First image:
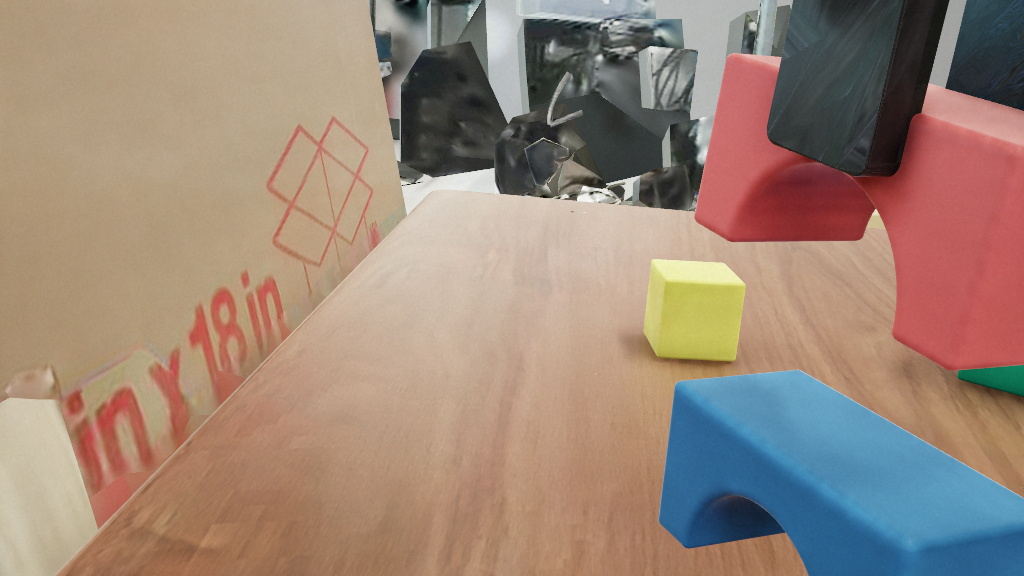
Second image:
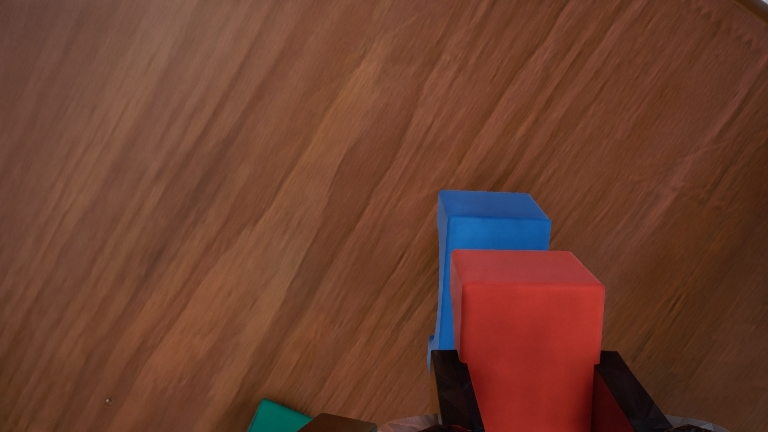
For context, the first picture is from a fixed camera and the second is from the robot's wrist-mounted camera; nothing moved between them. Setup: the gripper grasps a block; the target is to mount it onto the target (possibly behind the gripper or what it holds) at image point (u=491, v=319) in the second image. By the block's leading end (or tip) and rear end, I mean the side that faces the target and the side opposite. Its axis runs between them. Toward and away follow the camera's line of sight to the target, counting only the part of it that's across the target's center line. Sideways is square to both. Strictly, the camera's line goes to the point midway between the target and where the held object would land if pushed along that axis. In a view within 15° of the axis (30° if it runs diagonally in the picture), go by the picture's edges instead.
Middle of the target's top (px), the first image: [843, 439]
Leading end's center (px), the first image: [872, 283]
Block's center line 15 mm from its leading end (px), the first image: [898, 191]
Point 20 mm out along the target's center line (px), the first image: [864, 323]
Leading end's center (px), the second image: [505, 365]
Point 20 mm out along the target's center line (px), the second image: [504, 352]
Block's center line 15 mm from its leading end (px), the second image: [515, 391]
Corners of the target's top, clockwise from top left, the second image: [447, 216], [553, 219], [531, 414], [434, 411]
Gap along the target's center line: 26.4 mm
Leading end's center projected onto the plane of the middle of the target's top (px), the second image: [488, 320]
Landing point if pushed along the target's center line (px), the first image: [845, 438]

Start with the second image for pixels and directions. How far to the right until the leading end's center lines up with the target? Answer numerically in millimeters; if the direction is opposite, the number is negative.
0.8

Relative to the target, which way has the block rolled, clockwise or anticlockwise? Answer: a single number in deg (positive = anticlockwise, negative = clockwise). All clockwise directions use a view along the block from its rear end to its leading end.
2

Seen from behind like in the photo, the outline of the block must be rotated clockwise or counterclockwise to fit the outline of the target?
clockwise

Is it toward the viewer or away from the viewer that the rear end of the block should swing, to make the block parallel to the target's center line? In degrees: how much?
6° away

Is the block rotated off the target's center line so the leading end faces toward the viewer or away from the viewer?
Away

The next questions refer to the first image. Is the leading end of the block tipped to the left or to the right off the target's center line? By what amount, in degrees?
5° left

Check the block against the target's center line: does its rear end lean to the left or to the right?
Right

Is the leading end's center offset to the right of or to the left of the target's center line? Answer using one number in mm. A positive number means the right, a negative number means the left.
0.3
